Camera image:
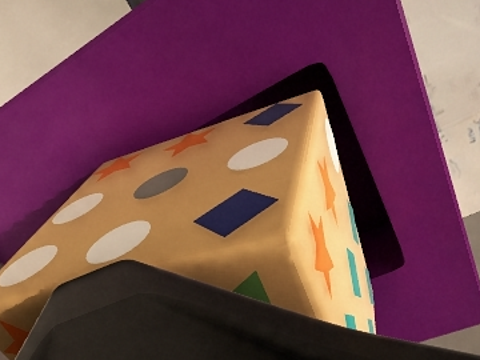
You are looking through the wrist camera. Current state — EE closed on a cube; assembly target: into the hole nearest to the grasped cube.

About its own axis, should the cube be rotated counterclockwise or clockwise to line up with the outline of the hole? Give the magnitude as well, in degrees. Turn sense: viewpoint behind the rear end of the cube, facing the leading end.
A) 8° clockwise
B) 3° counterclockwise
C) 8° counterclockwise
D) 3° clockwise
C

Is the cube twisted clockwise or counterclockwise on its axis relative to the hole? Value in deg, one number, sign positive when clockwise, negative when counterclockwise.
8

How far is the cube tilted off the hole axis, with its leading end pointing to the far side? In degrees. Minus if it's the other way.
-1

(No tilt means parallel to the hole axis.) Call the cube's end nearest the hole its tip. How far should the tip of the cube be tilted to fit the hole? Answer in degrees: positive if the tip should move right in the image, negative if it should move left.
-5°

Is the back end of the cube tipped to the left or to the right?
left

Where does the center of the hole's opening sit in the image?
[265, 225]

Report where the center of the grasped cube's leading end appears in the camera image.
[245, 229]

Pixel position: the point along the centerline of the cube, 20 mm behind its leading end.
[231, 274]

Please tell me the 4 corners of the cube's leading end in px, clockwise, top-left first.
[101, 161], [319, 85], [372, 289], [198, 320]

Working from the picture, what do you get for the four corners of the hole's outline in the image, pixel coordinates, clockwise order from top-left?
[106, 179], [324, 55], [408, 266], [228, 331]

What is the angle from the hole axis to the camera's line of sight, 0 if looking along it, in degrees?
31°

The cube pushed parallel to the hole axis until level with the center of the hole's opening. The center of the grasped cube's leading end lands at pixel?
[246, 224]

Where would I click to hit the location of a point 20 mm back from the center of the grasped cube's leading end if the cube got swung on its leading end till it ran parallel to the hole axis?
[238, 274]
